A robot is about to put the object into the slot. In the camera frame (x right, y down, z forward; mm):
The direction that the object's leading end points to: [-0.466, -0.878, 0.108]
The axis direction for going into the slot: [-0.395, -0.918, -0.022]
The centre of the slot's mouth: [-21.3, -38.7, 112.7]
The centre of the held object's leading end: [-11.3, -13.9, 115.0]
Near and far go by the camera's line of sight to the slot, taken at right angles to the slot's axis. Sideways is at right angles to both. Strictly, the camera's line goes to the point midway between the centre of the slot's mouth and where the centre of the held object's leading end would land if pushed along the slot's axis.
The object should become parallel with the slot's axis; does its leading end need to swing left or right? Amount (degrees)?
4.3 degrees right
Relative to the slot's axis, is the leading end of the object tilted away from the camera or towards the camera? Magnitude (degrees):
7.7 degrees away
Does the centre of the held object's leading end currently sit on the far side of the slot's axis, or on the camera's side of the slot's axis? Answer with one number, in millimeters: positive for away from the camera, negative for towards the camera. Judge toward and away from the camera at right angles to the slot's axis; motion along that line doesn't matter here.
2
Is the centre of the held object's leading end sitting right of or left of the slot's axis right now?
left
